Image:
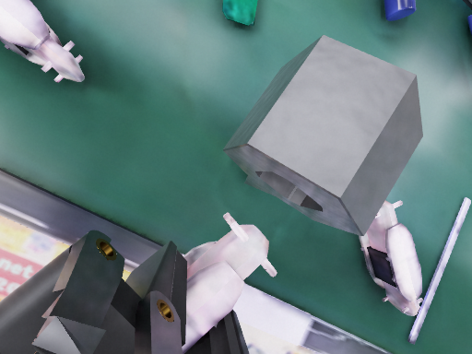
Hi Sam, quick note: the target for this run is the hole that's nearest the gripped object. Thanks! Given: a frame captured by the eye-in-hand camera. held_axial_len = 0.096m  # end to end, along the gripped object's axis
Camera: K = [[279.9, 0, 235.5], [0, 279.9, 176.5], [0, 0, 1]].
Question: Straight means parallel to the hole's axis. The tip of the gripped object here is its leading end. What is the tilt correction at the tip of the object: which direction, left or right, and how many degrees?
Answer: Left, 16°

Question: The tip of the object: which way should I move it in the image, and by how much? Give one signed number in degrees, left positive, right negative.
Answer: 16°
